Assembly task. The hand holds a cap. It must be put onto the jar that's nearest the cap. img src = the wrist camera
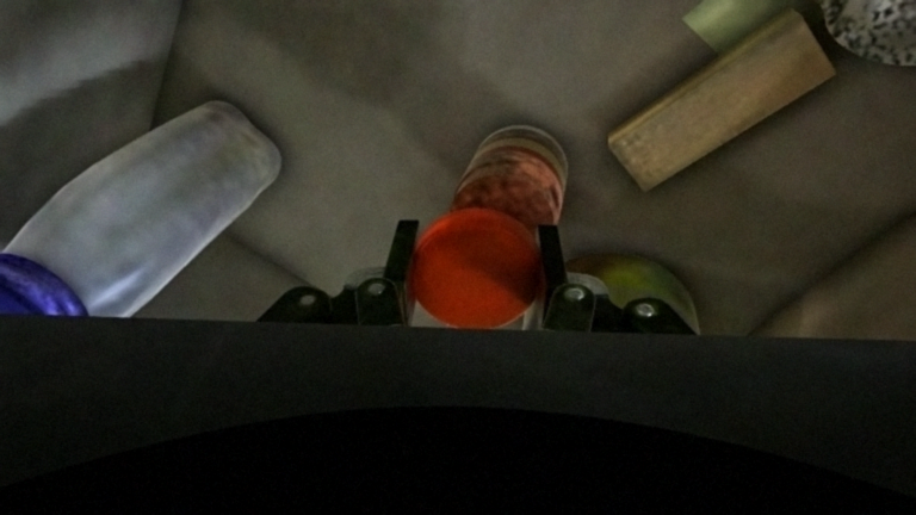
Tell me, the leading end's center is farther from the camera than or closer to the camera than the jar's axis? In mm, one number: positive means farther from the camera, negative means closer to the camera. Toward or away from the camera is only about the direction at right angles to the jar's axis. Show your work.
Leading end at (476, 263), jar at (500, 222)
Gap along the axis ≈ 27.2 mm
Pushed straight on, it lands at (489, 224)
Its miss has a component of 4.3 px farther from the camera
Scale that way ≈ 2.28 px/mm
Offset = 4.3 / 2.28 = 1.9 mm
Answer: +1.9
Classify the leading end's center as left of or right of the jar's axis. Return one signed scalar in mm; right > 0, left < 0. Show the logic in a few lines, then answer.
Leading end at (476, 263), jar at (500, 222)
Gap along the axis ≈ 27.2 mm
Pushed straight on, it lands at (489, 224)
Its miss has a component of 10.3 px left
Scale that way ≈ 2.66 px/mm
Offset = 10.3 / 2.66 = 3.9 mm
Answer: -3.9
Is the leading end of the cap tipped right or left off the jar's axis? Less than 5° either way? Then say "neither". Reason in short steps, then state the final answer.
Leading end at (476, 263)
10 mm back along its center line: (475, 281)
If it were straight, that would be at (471, 281)
The difference has a component of 4.1 px right
At about 3.08 px/mm, that's 4.1 / 3.08 = 1.3 mm
Its tail end leans asin(1.3 / 10) = 7° that way, so its leading end points left
Answer: left
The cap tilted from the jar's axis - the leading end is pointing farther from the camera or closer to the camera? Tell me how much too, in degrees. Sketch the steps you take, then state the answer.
If it were straight, the cap would be seen about 36° from end-on
It's seen about 34° from end-on
Its tail end leans 36 - 34 = 2° closer to the camera, so its leading end points farther from the camera
Answer: 2° farther
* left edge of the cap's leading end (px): (413, 250)
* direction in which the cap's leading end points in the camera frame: [0.06, -0.54, 0.84]
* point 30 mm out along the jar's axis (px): (487, 267)
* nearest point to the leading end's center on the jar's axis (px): (488, 262)
